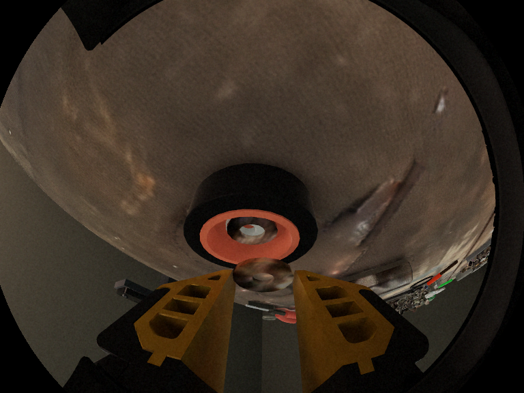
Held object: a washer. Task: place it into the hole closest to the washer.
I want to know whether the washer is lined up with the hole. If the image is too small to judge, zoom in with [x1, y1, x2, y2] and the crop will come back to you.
[170, 150, 380, 360]
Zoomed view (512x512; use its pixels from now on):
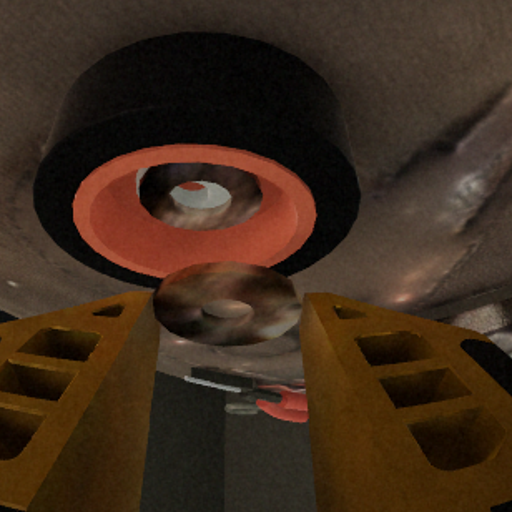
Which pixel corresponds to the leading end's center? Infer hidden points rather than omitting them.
(227,304)
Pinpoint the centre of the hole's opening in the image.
(192,229)
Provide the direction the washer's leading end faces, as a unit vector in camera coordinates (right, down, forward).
[0.01, -0.56, 0.83]
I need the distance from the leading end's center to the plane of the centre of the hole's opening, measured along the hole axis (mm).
14.1 mm
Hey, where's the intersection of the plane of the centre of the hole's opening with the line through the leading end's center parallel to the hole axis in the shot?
(227,245)
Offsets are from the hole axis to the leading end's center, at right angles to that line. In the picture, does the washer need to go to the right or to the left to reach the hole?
It needs to go to the left.
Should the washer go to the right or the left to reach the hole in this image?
The left
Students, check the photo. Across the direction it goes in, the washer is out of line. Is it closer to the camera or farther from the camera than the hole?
Farther
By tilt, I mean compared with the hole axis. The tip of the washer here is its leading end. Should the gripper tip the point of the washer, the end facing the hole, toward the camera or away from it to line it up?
Toward the camera
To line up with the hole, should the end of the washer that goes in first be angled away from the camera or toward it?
toward
